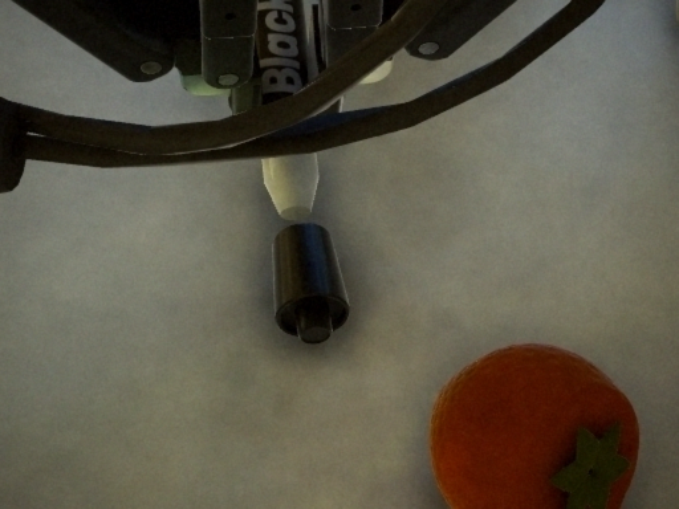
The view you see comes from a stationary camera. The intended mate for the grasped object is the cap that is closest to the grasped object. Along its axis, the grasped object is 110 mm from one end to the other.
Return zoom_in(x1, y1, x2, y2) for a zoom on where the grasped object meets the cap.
zoom_in(190, 10, 480, 300)
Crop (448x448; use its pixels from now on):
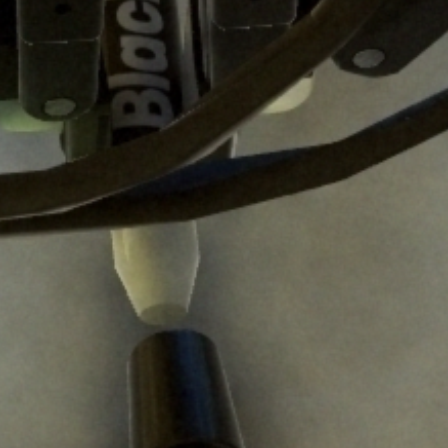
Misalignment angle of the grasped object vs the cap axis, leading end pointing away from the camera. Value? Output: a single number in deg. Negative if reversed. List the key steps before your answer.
Leading end at (163, 314)
50 mm back along its center line: (134, 64)
If it were straight, that would be at (132, 102)
The difference has a component of 42.1 px toward the camera
At about 4.01 px/mm, that's 42.1 / 4.01 = 10.5 mm
Its tail end leans asin(10.5 / 50) = 12° that way, so its leading end points away from the camera
Final answer: +12
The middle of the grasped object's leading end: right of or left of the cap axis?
Left
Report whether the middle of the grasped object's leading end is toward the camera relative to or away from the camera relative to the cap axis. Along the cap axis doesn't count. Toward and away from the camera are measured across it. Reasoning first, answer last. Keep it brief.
Leading end at (163, 314), cap at (173, 357)
Gap along the axis ≈ 6.1 mm
Pushed straight in, it lands at (167, 343)
Its miss has a component of 15.5 px toward the camera
Scale that way ≈ 3.69 px/mm
Offset = 15.5 / 3.69 = 4.2 mm
Final answer: Toward
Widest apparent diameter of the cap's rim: 87 px
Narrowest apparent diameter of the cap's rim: 53 px
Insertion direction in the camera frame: [0.13, 0.79, -0.60]
